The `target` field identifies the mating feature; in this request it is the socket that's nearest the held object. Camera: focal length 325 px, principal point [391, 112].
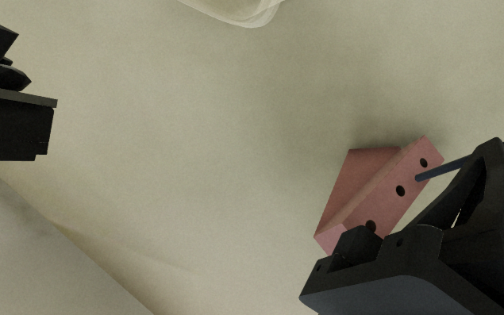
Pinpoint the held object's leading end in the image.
[417, 178]
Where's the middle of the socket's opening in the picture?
[400, 190]
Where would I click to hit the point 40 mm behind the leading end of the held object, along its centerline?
[459, 163]
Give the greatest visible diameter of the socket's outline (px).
11 px
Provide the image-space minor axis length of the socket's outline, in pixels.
8 px
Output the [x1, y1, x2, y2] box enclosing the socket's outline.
[396, 185, 404, 196]
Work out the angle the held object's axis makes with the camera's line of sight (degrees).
40°
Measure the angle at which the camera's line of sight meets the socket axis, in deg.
42°
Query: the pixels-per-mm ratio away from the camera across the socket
1.0
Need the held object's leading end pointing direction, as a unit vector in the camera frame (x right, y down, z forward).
[-0.55, 0.37, 0.75]
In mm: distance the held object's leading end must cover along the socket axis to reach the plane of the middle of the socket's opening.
25.3 mm
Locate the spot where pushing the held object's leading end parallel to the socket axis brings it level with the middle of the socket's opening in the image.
[395, 189]
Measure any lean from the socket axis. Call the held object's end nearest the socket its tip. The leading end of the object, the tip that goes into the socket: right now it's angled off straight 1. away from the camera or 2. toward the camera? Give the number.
1
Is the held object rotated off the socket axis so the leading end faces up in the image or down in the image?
Up
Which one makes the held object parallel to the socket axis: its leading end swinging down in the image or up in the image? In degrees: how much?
Down, 5°
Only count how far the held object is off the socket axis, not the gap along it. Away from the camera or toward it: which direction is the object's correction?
Away from the camera.
